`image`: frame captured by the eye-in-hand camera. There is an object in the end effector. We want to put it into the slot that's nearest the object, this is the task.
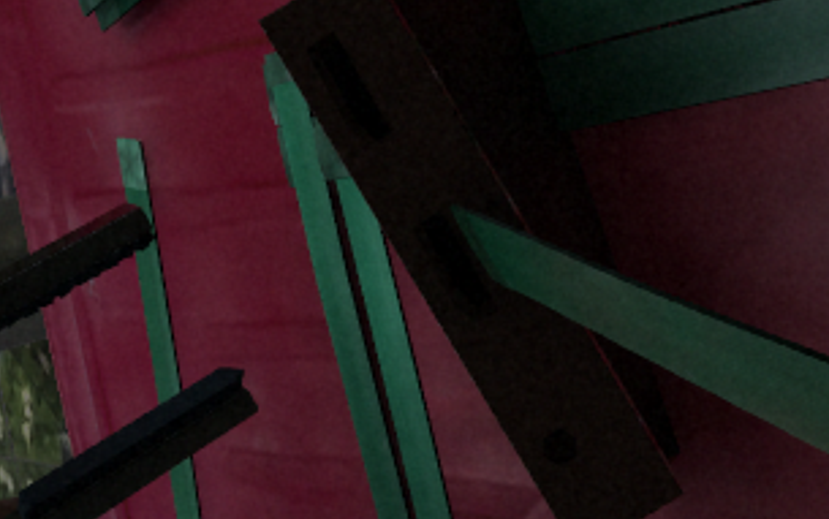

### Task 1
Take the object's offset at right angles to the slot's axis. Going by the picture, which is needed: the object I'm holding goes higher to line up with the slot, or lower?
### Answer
lower
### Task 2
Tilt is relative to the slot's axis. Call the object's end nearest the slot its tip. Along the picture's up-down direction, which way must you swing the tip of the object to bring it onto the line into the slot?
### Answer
Downward
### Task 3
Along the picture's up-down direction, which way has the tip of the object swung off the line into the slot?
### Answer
Upward
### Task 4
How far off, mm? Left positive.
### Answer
-3.3 mm
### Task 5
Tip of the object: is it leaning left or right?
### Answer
Left.
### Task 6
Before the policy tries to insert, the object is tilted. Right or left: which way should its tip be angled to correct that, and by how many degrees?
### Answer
Right, 14 degrees
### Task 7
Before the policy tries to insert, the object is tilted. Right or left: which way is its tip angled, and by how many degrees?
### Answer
Left, 14 degrees
